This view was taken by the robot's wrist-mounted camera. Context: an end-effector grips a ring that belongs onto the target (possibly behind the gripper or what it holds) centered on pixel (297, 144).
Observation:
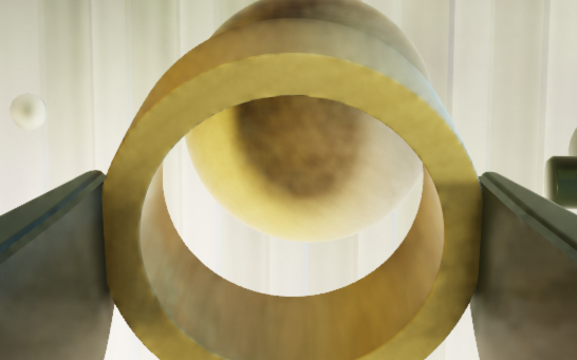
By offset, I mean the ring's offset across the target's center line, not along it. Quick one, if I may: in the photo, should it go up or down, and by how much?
Up, 1 mm

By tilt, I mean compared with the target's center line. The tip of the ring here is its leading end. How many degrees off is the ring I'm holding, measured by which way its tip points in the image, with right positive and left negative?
-5°

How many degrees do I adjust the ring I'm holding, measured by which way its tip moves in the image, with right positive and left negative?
5°

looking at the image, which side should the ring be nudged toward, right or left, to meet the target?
left

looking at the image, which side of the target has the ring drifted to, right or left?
right

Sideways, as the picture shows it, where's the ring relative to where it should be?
Too far right

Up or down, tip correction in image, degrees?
Down 8°

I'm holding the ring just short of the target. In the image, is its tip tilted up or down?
Up

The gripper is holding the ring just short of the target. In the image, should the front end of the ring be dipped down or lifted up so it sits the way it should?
down
